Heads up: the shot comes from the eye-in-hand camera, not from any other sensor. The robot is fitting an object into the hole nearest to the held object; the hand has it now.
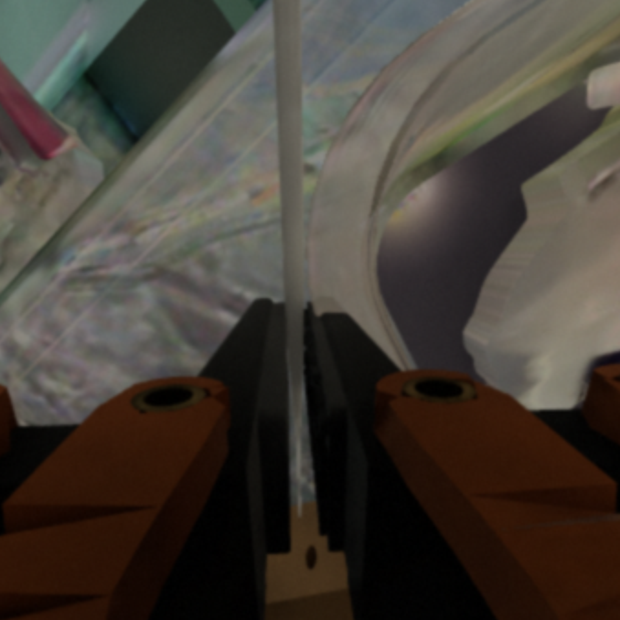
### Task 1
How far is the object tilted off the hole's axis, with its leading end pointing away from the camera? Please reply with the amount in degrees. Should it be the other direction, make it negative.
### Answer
+4
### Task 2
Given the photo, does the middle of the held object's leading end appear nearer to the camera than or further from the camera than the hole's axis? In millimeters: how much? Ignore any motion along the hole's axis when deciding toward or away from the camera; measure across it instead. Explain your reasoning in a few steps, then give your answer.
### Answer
Leading end at [299, 518], hole at [311, 557]
Gap along the axis ≈ 15.2 mm
Pushed straight in, it lands at [310, 551]
Its miss has a component of 5.7 px further from the camera
Scale that way ≈ 2.44 px/mm
Offset = 5.7 / 2.44 = 2.3 mm
So: Further, 2.3 mm
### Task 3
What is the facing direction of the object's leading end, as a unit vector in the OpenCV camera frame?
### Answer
[0.01, 0.82, 0.57]
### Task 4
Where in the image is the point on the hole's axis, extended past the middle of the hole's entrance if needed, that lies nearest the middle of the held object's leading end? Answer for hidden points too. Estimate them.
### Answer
[300, 524]
